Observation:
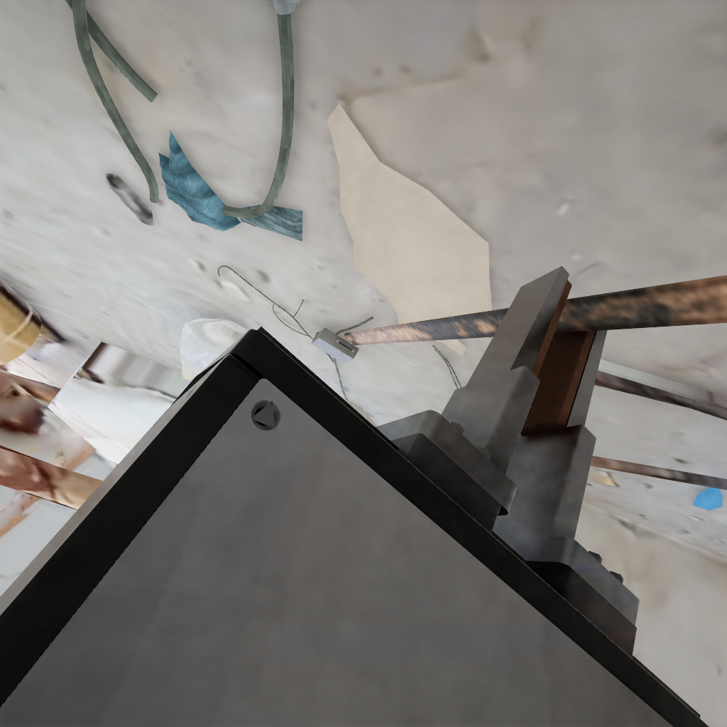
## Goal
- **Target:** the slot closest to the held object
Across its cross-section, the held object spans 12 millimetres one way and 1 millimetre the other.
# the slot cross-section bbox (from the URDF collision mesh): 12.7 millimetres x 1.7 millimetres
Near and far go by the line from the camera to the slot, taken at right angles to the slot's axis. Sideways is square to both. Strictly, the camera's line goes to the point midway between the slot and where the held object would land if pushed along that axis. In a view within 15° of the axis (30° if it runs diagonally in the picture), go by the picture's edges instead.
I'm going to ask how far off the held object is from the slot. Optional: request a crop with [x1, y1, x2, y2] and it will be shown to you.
[310, 290, 410, 390]
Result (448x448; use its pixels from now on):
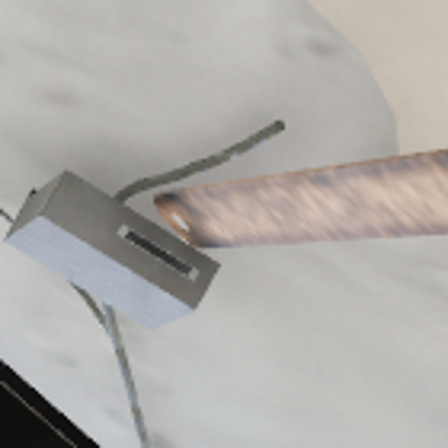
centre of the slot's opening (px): (158,252)
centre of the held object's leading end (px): (169,221)
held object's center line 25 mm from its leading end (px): (215,216)
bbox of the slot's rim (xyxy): [124, 229, 192, 276]
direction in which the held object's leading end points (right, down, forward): [-0.31, -0.02, 0.95]
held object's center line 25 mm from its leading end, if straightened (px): (214,196)
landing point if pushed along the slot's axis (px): (165,224)

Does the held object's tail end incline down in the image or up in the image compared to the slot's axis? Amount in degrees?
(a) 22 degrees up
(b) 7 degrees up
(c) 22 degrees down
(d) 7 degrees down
d

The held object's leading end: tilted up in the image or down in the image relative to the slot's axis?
up

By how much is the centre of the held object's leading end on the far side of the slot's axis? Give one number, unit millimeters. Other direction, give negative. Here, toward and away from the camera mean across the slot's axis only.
3.5

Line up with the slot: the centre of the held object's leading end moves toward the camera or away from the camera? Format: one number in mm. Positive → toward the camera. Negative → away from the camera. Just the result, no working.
3.5

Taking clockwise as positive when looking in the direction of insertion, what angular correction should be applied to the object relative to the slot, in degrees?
-16°

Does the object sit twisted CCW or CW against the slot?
It sits twisted 16° CW.

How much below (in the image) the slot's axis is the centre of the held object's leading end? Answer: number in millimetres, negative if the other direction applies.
-3.7

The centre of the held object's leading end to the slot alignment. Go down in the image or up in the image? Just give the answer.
down
